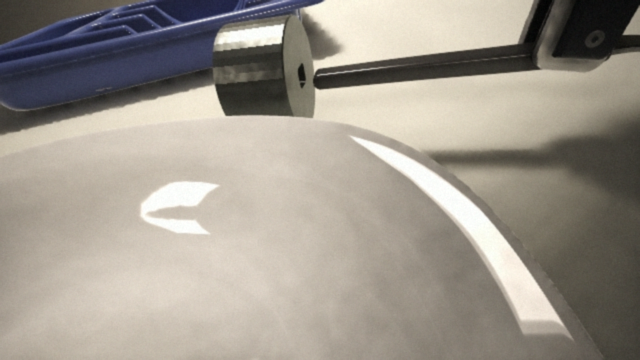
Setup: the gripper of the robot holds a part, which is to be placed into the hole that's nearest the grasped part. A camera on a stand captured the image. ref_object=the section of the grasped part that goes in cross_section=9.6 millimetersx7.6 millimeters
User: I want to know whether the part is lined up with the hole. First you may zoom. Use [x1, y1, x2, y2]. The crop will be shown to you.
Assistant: [270, 40, 380, 150]
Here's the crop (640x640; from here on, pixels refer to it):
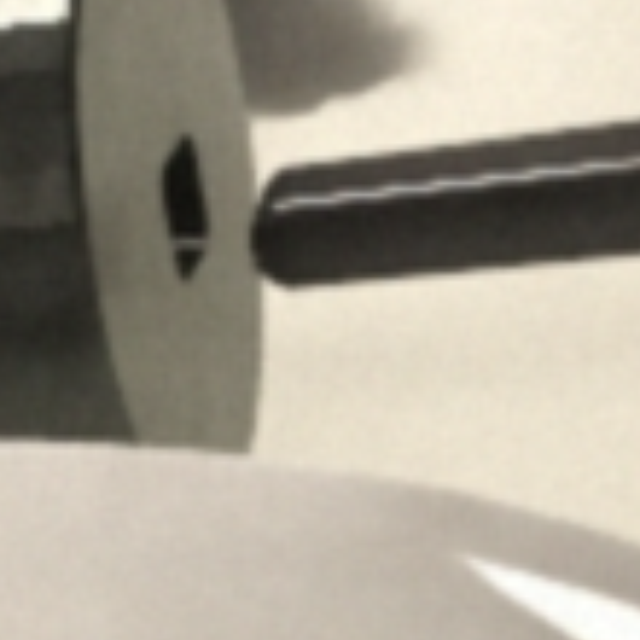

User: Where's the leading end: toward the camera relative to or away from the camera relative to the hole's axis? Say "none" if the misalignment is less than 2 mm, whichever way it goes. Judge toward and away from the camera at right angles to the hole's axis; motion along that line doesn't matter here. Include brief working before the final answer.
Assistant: Leading end at [255, 231], hole at [186, 208]
Gap along the axis ≈ 6.4 mm
Pushed straight in, it lands at [177, 238]
Its miss has a component of 11.6 px toward the camera
Scale that way ≈ 3.42 px/mm
Offset = 11.6 / 3.42 = 3.4 mm
Answer: Toward

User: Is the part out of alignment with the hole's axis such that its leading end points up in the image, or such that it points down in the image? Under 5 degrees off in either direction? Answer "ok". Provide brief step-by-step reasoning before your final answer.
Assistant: Leading end at [255, 231]
20 mm back along its center line: [511, 205]
If it were straight, that would be at [511, 207]
The difference has a component of 2.4 px up in the image
At about 13.89 px/mm, that's 2.4 / 13.89 = 0.2 mm
Its back end leans asin(0.2 / 20) = 1° that way, so its leading end points down in the image
Answer: ok

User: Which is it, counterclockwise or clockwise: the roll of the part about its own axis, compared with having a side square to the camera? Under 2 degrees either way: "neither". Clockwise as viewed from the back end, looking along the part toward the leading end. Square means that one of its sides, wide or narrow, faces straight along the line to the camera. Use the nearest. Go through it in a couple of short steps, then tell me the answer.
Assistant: Across its leading end, its midline runs from [248, 194] to [263, 267]
Square to the camera, that would run from [251, 190] to [259, 272]
So it's rolled about 26° counterclockwise
Answer: Counterclockwise

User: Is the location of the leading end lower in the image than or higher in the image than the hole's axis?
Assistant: Lower

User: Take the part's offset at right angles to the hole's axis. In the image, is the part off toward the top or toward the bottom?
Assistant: Bottom
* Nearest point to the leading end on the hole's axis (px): [263, 200]
